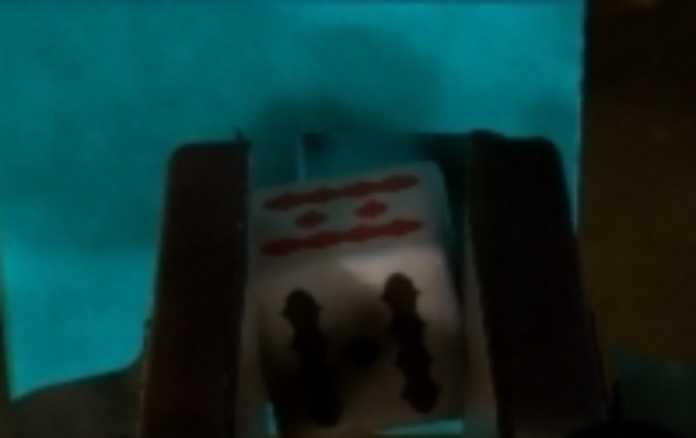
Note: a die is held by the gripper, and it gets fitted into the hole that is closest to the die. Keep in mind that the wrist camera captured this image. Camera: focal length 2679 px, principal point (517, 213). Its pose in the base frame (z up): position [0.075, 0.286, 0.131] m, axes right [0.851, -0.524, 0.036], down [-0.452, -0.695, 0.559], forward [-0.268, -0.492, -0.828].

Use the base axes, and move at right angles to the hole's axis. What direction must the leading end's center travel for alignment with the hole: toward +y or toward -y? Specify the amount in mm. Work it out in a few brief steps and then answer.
Move to the right ≈ 3.7 mm, along [0.83, -0.56, 0.00]
Move away from the viewer ≈ 2.2 mm, along [-0.56, -0.83, 0.00]
y: 3.7 × -0.56 + 2.2 × -0.83 = -3.9 mm
Final answer: -y, 3.9 mm
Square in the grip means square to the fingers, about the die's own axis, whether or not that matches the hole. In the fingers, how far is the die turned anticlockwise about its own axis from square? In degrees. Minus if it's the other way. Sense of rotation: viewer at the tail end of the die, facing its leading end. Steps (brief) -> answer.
Across its leading end, its midline runs from (262, 270) to (456, 238)
Square in the fingers, that would run from (260, 256) to (458, 252)
So it's rolled about 9° anticlockwise
Final answer: +9
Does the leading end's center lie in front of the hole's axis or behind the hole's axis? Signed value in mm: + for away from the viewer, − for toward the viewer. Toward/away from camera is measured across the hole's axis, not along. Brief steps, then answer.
Leading end at (359, 254), hole at (404, 220)
Gap along the axis ≈ 8.3 mm
Pushed straight in, it lands at (360, 198)
Its miss has a component of 22.0 px toward the viewer
Scale that way ≈ 9.84 px/mm
Offset = 22.0 / 9.84 = 2.2 mm
Final answer: -2.2
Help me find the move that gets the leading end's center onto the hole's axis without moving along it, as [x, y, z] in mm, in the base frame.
[1.9, -3.9, 0.0]
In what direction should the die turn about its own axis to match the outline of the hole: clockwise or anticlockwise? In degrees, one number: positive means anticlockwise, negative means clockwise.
-10
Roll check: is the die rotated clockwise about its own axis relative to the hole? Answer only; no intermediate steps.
no
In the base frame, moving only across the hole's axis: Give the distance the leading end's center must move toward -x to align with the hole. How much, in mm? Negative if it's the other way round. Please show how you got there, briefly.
Move to the right ≈ 3.7 mm, along [0.83, -0.56, 0.00]
Move away from the viewer ≈ 2.2 mm, along [-0.56, -0.83, 0.00]
x: 3.7 × 0.83 + 2.2 × -0.56 = 1.8 mm
Final answer: -1.8
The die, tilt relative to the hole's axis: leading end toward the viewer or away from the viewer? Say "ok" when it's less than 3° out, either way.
away
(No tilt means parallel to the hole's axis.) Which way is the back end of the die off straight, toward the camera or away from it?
Toward the camera, by 6°.
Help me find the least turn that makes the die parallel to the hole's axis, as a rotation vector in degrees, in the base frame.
[5, -4, 0]
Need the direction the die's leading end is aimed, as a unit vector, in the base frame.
[-0.07, -0.08, -0.99]
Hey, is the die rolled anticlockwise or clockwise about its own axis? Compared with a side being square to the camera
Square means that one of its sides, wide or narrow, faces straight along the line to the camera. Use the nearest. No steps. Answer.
anticlockwise
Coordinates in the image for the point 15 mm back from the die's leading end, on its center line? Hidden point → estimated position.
(360, 348)
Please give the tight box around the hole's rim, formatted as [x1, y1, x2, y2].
[296, 131, 512, 305]
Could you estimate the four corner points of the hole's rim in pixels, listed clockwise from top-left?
(296, 131), (512, 131), (508, 305), (301, 305)
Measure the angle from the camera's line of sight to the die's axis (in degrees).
29°
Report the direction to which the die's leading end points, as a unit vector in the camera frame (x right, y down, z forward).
[-0.06, -0.47, 0.88]
